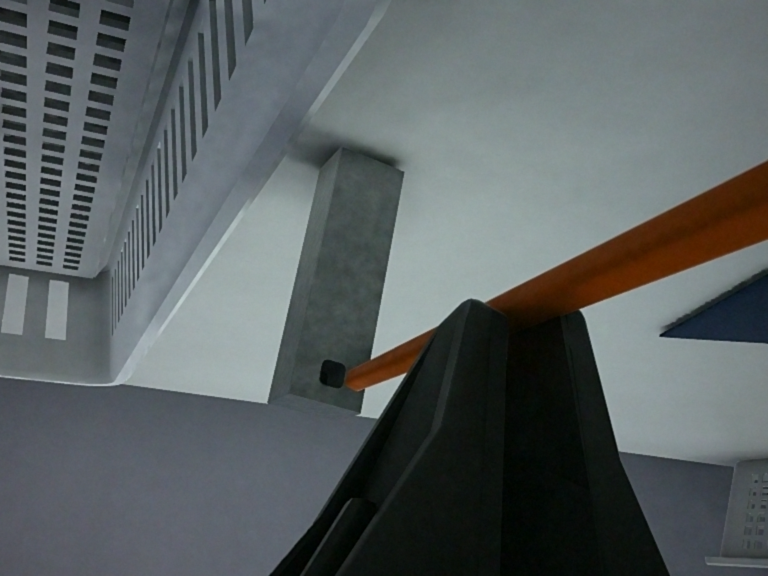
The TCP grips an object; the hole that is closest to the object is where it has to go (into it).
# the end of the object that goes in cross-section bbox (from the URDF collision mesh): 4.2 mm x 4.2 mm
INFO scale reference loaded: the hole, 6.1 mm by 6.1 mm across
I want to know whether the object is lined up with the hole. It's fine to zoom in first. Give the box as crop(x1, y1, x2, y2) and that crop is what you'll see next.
crop(280, 300, 440, 460)
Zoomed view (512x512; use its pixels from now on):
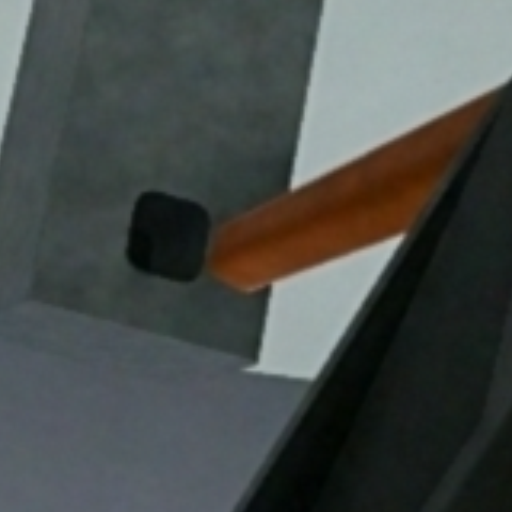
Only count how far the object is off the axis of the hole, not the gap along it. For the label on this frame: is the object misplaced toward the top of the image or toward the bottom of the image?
Bottom
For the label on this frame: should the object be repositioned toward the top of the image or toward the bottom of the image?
Top
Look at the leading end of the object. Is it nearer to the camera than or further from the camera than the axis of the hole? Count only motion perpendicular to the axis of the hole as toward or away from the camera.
nearer
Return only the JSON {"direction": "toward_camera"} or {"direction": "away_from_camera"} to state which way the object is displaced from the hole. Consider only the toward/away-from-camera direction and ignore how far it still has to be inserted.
{"direction": "toward_camera"}
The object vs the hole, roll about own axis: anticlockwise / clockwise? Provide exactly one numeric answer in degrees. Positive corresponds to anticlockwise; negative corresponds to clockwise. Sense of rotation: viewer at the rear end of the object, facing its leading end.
-14
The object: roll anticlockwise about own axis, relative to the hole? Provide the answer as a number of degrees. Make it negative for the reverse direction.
-14
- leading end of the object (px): (235, 258)
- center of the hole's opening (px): (168, 236)
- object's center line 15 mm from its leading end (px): (334, 215)
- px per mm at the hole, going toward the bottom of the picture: 13.9
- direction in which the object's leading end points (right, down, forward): [-0.44, 0.28, 0.85]
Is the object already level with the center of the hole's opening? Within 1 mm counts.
no
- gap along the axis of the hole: 13.3 mm
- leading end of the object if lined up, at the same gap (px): (243, 204)
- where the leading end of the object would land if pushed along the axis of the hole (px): (160, 287)
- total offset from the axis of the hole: 3.8 mm
